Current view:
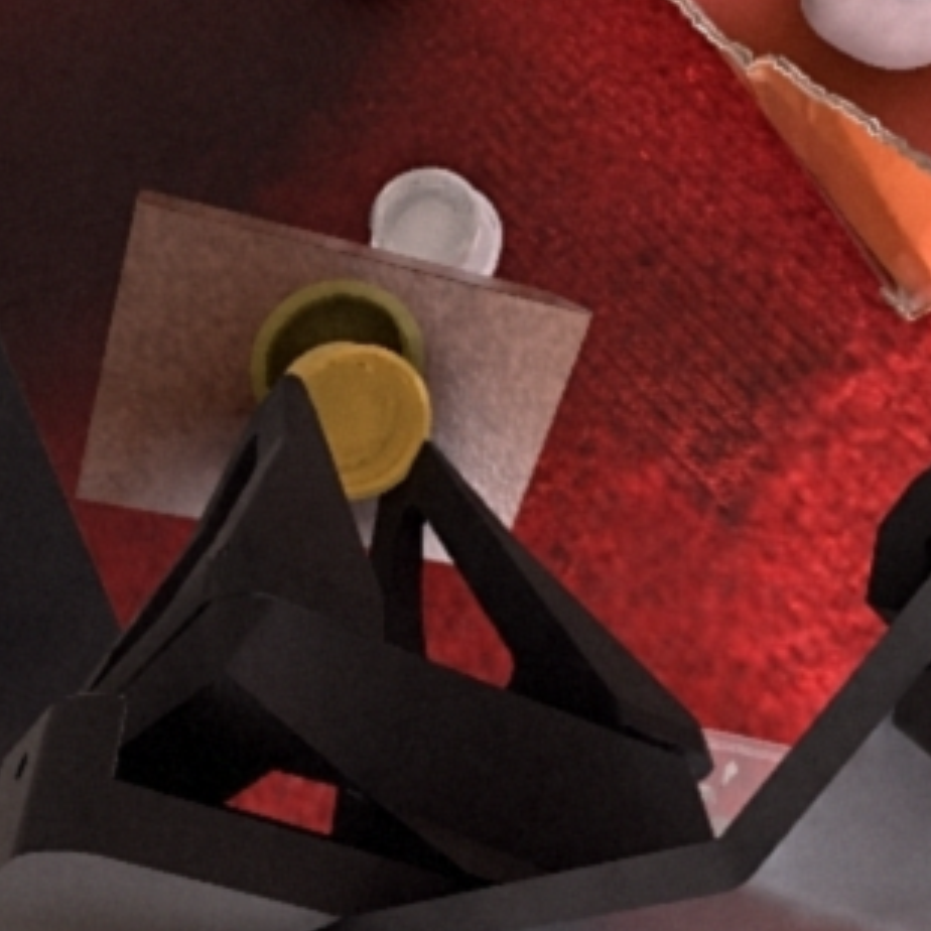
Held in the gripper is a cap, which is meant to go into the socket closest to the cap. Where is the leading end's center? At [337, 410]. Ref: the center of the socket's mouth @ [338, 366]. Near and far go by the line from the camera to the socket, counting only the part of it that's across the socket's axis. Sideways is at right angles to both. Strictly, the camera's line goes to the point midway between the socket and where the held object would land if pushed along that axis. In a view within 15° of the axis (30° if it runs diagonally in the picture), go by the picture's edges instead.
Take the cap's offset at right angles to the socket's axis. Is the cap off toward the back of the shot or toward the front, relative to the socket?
Toward the back

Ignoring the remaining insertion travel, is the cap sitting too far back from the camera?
Yes.

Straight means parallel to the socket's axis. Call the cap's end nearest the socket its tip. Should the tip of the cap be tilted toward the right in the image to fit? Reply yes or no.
yes

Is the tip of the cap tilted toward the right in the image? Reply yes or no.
no
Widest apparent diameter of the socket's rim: 148 px
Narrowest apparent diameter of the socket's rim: 138 px
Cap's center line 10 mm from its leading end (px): [352, 420]
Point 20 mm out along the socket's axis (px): [357, 397]
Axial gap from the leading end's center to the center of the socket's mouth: 5 mm
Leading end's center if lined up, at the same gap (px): [343, 374]
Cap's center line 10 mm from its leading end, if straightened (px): [346, 427]
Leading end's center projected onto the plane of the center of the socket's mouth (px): [333, 402]
